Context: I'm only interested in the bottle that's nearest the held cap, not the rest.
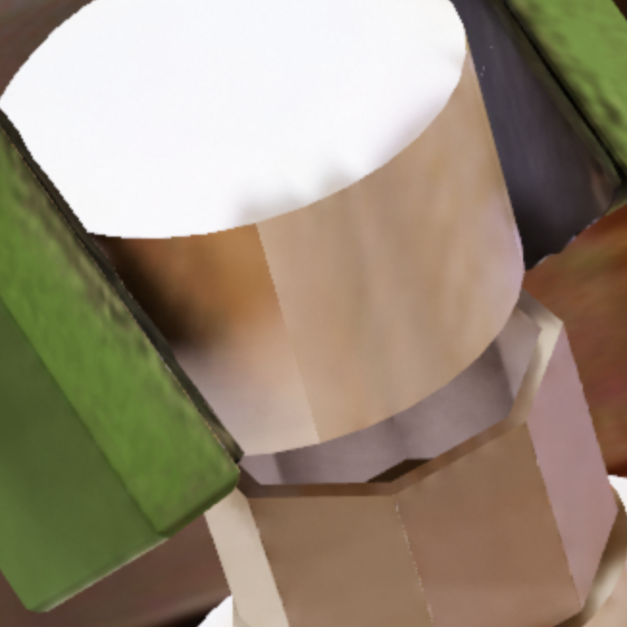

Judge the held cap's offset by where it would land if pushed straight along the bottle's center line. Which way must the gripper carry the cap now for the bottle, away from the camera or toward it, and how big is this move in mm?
Toward the camera, 1.6 mm.
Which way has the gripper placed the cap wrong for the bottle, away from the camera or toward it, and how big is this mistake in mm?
Away from the camera, 1.6 mm.
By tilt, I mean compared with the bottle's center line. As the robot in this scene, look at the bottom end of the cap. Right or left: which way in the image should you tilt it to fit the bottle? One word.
right
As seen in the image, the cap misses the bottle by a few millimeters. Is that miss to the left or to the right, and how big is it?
To the left, 3.9 mm
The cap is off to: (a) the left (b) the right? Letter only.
a
